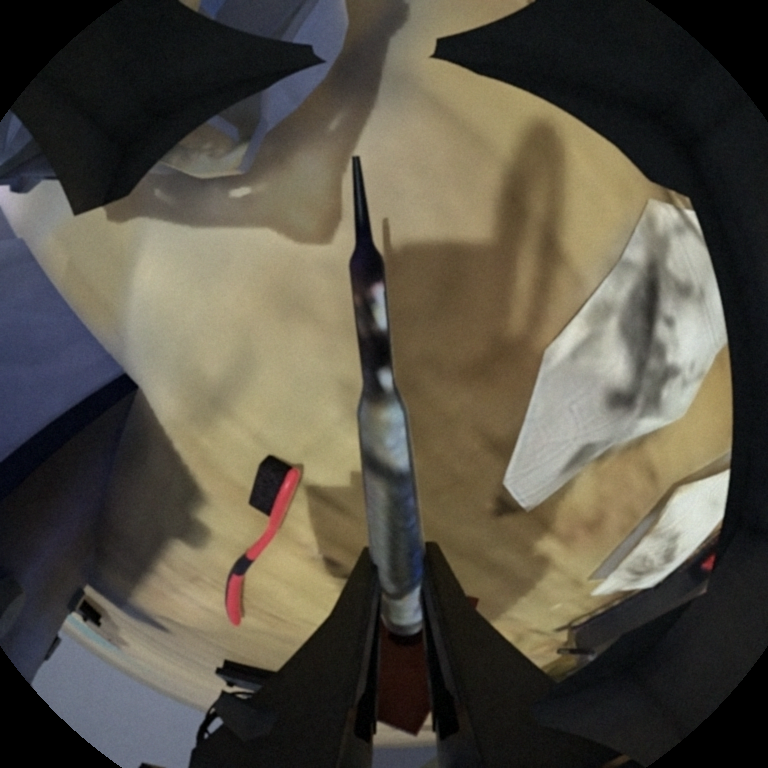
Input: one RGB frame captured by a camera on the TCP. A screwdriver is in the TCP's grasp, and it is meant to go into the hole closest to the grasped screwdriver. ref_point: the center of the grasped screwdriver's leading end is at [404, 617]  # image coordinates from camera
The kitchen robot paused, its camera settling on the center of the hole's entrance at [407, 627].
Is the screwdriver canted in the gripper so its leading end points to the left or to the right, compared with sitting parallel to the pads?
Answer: right

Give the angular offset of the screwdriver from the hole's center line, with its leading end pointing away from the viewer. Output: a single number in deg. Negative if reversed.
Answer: 0

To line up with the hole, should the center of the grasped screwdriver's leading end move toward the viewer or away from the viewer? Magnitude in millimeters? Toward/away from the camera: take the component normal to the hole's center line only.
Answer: 4.5 mm away

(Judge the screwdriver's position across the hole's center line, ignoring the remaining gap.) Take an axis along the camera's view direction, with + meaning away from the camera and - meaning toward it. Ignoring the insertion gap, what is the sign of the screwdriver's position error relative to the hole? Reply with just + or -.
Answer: -
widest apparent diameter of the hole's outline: 43 px
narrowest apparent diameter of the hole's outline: 36 px
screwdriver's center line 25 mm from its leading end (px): [401, 588]
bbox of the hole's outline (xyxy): [385, 610, 428, 646]
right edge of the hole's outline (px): [428, 625]
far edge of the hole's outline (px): [405, 610]
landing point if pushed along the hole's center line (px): [407, 636]
